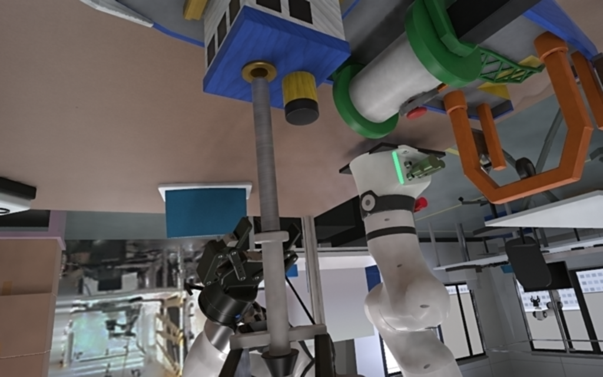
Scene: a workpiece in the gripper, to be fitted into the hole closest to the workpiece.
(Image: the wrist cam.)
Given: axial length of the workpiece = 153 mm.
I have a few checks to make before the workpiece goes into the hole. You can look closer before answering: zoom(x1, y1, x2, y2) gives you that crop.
zoom(210, 30, 310, 130)
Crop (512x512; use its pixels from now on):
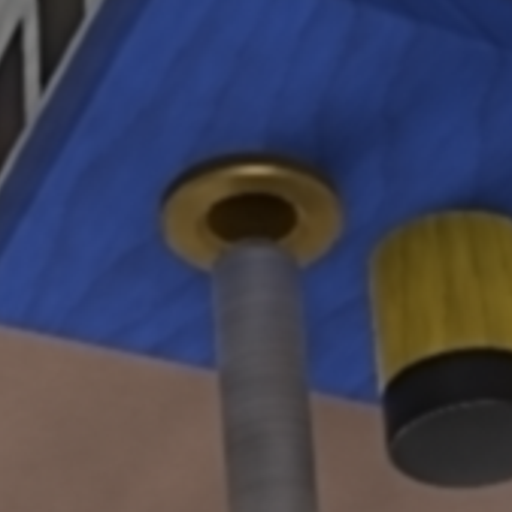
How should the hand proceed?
Tilt the workpiece's back end 8 degrees toward the camera, pivoting on its leading end. Move the workpiece 3.1 mm away from the camera. Then guide it straight in.
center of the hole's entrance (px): (252, 227)
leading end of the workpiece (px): (253, 248)
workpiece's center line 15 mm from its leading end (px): (265, 403)
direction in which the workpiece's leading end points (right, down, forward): [-0.09, -0.98, 0.18]
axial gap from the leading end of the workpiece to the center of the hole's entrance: 4.5 mm
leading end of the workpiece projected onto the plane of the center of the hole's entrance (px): (250, 207)
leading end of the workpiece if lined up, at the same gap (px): (256, 268)
